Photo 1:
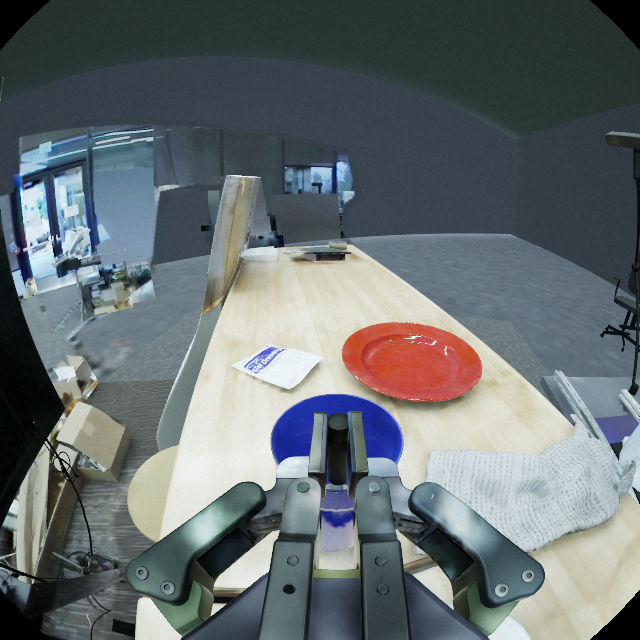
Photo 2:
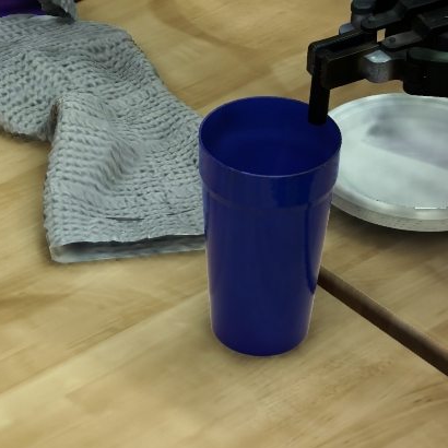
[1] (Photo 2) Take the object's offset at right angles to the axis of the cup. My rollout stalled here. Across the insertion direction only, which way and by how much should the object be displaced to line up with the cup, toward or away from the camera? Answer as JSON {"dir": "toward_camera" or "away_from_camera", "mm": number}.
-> {"dir": "toward_camera", "mm": 18.6}
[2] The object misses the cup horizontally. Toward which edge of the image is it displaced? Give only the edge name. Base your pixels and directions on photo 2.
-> right
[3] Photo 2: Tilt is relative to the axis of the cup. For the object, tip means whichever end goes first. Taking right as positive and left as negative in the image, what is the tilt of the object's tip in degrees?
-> -2°
